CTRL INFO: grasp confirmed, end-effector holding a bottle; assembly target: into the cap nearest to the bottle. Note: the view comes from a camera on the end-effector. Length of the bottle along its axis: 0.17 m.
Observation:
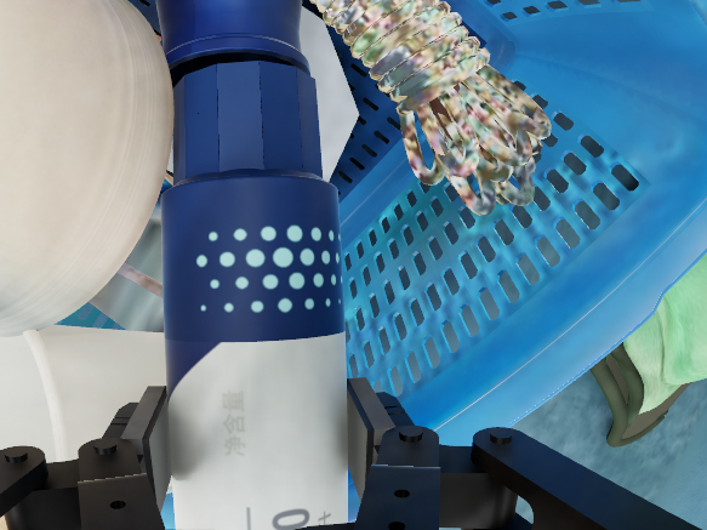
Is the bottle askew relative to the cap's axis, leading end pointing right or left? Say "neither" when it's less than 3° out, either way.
neither

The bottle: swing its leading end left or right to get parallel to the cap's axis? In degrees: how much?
0°

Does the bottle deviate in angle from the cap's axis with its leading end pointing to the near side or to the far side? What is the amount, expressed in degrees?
1° to the near side

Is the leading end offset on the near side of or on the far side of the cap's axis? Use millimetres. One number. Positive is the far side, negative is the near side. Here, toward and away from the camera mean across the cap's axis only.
-7.2

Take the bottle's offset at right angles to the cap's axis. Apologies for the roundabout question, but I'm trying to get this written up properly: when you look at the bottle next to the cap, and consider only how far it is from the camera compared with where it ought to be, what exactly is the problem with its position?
It's too close to the camera

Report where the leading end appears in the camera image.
(245, 90)

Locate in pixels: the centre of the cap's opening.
(232, 83)

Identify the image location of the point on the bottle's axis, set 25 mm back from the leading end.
(248, 173)

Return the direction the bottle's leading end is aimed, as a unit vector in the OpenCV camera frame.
[-0.04, -0.99, 0.12]

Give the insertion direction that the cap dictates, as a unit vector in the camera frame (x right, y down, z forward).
[-0.04, -0.99, 0.14]

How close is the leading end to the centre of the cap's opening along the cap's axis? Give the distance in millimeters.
5.3 mm

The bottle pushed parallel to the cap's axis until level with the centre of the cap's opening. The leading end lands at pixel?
(244, 73)

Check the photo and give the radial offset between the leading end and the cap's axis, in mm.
8.1
